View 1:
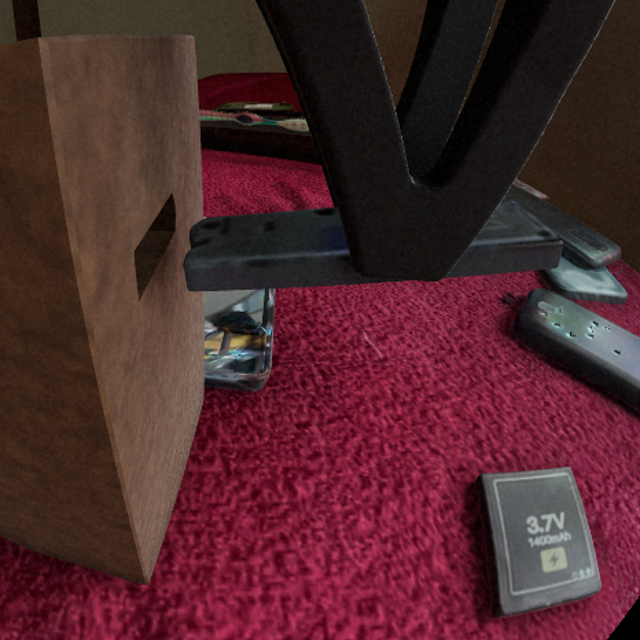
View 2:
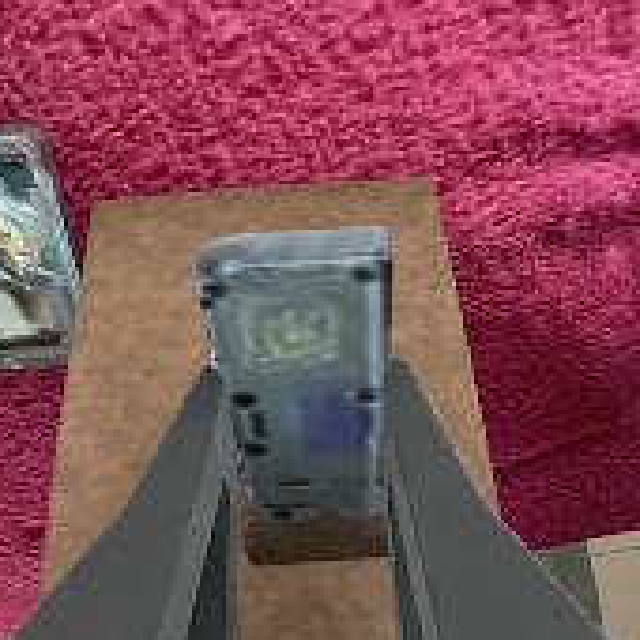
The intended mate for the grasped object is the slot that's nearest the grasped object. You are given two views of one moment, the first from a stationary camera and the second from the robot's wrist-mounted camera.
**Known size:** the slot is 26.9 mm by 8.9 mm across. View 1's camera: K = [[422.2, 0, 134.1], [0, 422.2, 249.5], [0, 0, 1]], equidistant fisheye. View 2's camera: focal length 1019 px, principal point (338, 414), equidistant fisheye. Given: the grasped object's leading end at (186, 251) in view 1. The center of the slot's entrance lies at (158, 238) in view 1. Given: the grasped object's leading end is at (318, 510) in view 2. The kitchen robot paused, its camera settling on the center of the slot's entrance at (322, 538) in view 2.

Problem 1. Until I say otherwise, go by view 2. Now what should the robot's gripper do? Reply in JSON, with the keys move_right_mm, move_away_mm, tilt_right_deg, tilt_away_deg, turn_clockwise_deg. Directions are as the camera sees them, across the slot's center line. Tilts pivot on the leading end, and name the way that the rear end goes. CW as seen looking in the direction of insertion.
{"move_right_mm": 0.4, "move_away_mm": -2.4, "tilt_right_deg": 1, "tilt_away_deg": 8, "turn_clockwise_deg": -2}

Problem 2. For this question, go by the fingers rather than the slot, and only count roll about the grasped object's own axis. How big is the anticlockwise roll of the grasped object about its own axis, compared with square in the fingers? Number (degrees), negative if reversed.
0.2
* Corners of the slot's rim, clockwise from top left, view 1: (174, 189), (176, 229), (138, 301), (133, 252)
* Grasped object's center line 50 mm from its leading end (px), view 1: (461, 231)
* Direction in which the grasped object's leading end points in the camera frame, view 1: [-0.93, 0.07, 0.36]
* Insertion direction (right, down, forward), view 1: [-0.95, -0.06, 0.31]
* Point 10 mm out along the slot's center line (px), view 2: (320, 505)
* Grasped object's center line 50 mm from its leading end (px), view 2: (296, 332)
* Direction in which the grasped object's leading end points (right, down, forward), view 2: [0.04, 0.51, 0.86]
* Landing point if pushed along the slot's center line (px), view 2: (319, 526)
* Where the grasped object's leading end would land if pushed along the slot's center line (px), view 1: (160, 249)

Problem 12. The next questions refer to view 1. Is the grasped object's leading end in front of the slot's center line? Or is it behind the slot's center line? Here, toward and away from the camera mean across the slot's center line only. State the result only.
Behind
